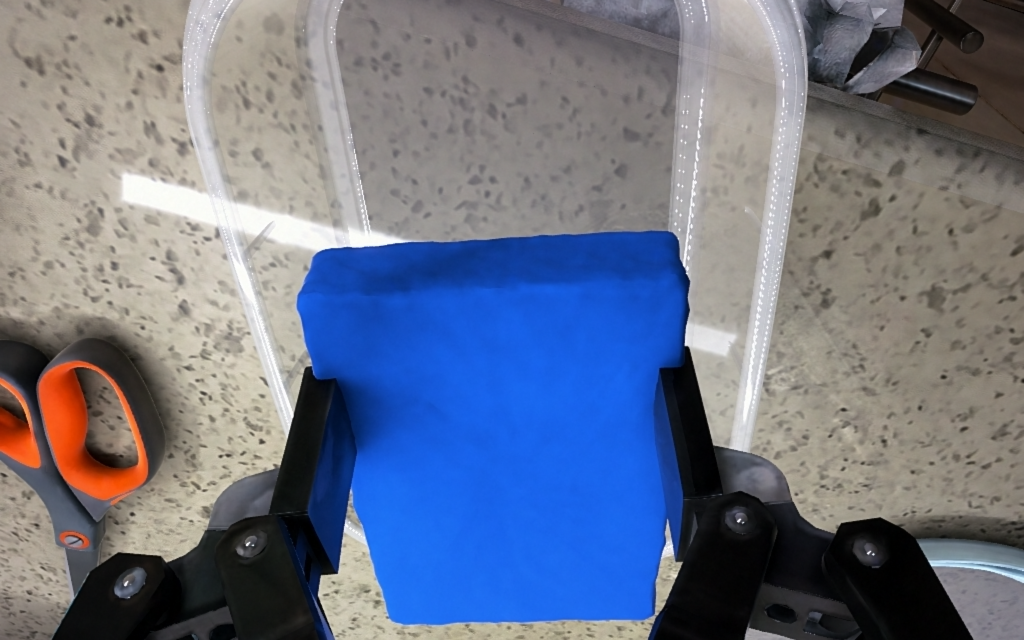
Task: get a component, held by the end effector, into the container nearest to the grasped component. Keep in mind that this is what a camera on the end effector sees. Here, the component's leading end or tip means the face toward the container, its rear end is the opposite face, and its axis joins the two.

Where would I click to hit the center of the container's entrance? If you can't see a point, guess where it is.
(505, 332)

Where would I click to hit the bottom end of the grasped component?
(510, 434)

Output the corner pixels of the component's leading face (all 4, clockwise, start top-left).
(310, 239), (680, 225), (651, 570), (396, 573)

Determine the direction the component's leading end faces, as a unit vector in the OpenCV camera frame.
[0.03, -0.61, 0.79]

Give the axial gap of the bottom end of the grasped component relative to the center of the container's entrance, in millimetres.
14.8 mm

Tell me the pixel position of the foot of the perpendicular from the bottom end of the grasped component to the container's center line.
(501, 371)

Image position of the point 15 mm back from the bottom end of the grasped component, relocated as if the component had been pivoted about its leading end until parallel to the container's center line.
(507, 480)

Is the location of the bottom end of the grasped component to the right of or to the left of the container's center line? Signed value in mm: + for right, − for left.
3.5

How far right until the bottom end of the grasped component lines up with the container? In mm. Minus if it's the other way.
-3.5

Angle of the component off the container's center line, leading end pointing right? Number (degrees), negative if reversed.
-2

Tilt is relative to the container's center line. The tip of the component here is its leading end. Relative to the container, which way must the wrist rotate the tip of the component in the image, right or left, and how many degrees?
Right, 2 degrees

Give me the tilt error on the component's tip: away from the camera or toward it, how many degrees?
Toward the camera, 2°

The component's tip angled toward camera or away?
toward

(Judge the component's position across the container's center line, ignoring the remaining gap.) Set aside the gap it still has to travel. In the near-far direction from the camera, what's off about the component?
It's too far from the camera.

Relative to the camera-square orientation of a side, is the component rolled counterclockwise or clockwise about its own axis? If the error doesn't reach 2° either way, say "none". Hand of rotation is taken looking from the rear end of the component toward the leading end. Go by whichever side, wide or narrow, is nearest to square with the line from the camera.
Counterclockwise
